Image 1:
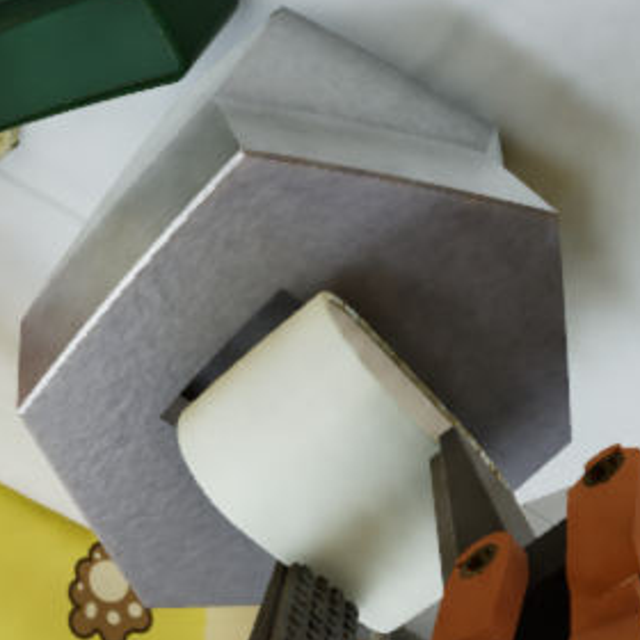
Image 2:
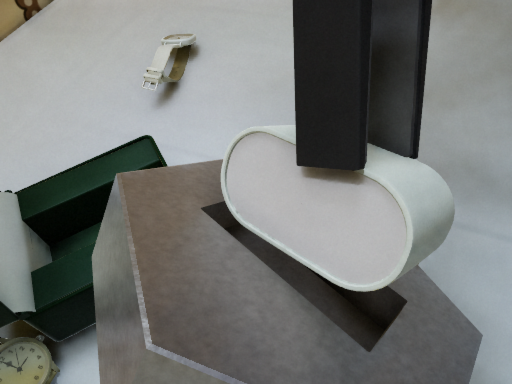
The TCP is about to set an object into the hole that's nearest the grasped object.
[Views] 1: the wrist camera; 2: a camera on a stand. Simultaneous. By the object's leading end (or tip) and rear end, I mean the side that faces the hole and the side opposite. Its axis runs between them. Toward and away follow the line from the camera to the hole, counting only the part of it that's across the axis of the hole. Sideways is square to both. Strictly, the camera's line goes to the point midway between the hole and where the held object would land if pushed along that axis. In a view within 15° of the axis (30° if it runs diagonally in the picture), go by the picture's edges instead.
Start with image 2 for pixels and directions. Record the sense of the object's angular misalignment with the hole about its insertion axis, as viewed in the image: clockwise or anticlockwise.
clockwise
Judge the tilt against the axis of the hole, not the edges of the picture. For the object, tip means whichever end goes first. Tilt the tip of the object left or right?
Left
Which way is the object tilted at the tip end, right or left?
Right
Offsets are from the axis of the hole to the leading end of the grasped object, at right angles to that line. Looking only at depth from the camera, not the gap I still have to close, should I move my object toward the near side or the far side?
Toward the near side.
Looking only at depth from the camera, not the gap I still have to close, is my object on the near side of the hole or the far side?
It's on the far side.
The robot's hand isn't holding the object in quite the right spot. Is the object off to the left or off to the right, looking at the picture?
It's off to the right.
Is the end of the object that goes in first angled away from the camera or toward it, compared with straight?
toward
